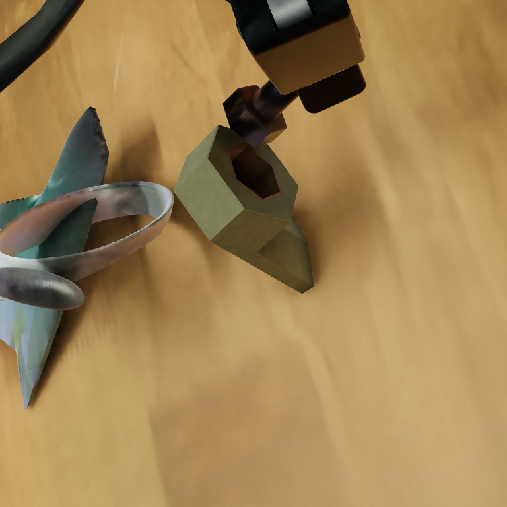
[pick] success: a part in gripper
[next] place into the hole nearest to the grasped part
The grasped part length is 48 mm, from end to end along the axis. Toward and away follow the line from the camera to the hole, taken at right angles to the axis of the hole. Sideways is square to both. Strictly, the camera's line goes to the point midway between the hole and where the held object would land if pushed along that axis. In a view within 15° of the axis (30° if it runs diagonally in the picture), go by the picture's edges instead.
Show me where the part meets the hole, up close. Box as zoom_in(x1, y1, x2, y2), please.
zoom_in(130, 0, 360, 230)
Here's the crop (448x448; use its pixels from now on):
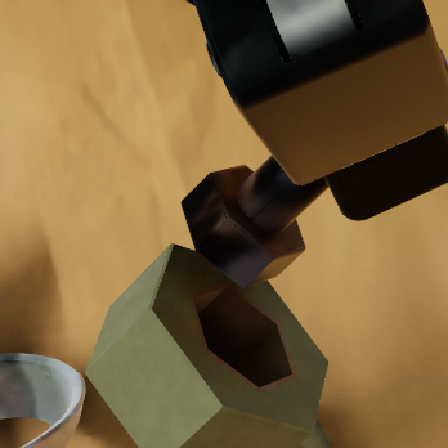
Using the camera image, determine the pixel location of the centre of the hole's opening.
(243,336)
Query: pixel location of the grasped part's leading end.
(224,243)
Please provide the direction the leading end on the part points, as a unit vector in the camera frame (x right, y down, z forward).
[-0.63, 0.54, 0.55]
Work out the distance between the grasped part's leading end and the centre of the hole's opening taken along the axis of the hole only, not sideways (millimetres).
7 mm
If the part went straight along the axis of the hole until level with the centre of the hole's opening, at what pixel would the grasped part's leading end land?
(202,265)
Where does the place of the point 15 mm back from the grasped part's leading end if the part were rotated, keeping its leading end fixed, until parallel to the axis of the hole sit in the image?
(275,193)
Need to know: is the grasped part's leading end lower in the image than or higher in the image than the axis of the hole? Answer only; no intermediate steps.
higher
